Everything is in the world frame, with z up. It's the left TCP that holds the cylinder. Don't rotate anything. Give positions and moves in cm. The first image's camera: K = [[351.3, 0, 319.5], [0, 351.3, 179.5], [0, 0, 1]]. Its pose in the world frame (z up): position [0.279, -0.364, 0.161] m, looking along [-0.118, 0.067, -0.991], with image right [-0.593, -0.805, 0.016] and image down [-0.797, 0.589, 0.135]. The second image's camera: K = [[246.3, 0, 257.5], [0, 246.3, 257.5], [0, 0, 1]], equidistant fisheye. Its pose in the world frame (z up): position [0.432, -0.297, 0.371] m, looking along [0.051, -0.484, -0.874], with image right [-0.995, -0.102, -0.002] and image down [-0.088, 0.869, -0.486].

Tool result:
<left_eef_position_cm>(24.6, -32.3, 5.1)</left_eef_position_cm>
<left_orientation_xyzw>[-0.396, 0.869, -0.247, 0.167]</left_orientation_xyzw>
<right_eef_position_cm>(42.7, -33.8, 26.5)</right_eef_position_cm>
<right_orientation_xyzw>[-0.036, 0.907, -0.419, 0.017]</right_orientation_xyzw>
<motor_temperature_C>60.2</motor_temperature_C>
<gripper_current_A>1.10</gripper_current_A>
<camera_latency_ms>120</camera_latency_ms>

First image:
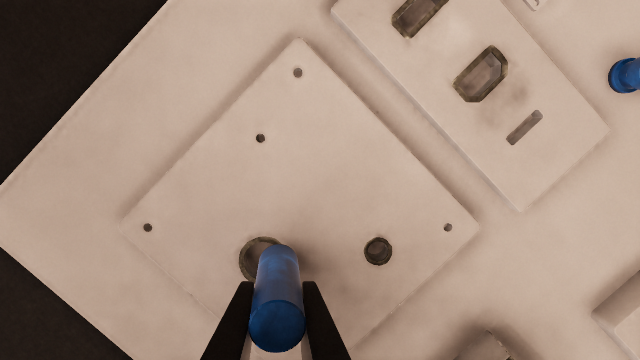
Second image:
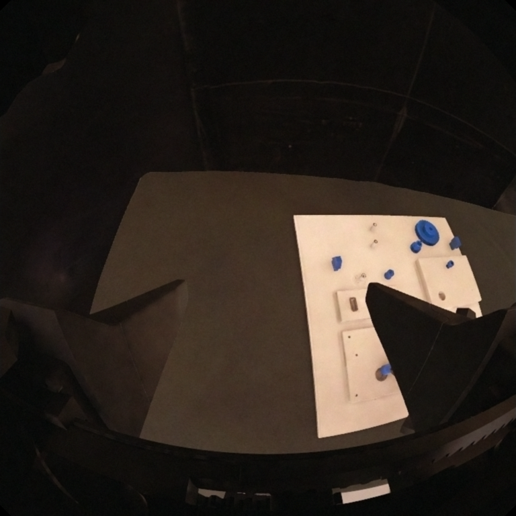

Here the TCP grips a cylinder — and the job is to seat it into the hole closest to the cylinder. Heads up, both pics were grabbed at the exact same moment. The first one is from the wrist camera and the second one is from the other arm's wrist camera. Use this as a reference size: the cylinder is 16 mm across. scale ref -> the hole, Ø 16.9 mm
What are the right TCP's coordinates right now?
(42.7, -33.8, 26.5)
